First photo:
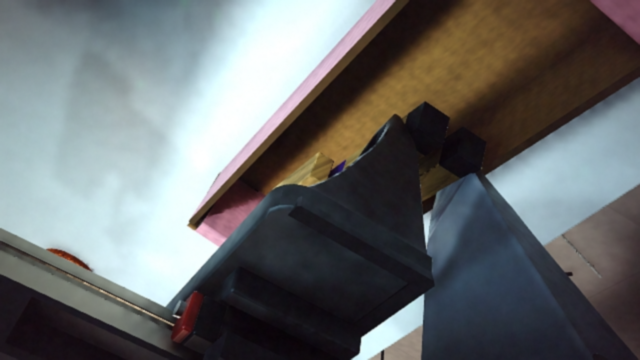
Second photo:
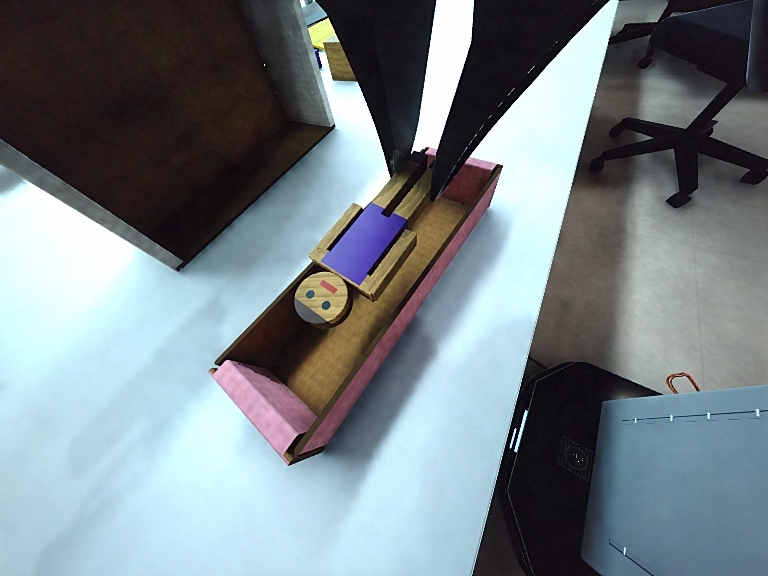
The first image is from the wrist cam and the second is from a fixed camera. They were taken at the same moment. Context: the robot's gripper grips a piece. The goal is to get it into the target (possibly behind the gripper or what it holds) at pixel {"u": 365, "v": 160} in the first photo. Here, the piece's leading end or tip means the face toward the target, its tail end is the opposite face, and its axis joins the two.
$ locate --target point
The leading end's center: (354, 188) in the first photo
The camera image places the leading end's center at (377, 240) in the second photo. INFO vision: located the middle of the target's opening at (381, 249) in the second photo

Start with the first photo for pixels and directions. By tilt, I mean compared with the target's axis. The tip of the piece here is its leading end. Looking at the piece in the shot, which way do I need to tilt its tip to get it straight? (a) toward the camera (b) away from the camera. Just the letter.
b
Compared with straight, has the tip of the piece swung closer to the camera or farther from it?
closer
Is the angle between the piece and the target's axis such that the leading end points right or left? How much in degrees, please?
Left, 3°
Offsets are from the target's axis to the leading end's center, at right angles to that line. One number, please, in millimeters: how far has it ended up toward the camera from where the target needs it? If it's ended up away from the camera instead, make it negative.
-2.4 mm
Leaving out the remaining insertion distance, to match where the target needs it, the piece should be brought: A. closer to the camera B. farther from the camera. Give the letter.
A
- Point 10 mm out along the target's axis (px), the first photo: (356, 182)
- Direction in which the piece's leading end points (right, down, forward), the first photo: [0.29, -0.80, 0.53]
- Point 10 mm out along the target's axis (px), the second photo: (378, 236)
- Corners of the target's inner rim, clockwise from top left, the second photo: (421, 152), (496, 171), (302, 439), (224, 356)
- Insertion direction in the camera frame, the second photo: [0.13, 0.50, 0.86]
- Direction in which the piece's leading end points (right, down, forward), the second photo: [0.11, 0.36, 0.93]
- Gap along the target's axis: 10.2 mm
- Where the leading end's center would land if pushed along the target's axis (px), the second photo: (380, 253)
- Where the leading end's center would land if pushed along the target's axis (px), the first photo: (363, 165)
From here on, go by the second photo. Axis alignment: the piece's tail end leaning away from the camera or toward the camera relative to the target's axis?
Toward
